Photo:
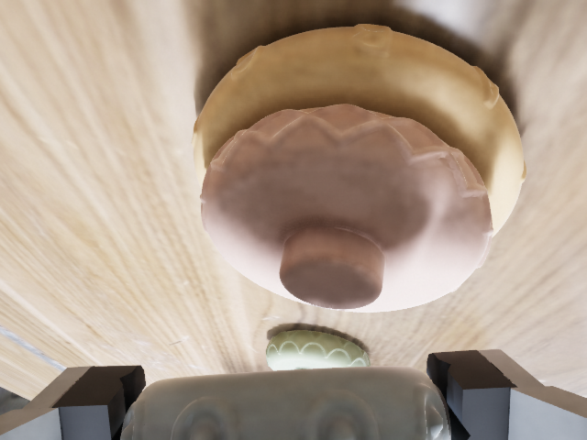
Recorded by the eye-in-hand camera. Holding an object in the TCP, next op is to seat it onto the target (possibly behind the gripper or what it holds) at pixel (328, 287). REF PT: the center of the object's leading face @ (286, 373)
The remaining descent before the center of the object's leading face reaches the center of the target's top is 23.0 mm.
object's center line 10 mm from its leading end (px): (288, 427)
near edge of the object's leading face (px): (292, 368)
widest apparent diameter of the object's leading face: 277 px
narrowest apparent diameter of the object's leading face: 7 px
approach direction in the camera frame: [0.19, -0.78, 0.60]
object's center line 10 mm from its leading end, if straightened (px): (275, 425)
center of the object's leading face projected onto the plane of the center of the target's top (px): (305, 278)
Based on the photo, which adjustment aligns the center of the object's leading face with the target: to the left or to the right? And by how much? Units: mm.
6.1 mm right
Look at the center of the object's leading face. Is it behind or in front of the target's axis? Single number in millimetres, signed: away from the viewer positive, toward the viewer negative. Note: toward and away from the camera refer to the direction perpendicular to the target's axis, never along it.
-2.7
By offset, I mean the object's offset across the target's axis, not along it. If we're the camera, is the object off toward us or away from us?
toward us
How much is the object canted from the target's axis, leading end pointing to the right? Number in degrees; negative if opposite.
-14
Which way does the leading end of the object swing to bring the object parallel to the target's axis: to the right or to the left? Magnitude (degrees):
14 degrees right
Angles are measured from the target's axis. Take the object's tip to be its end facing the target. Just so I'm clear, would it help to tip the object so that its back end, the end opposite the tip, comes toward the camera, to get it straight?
Yes
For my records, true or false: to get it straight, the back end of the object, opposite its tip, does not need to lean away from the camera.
True
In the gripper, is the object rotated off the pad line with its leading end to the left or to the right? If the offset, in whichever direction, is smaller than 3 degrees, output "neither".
neither
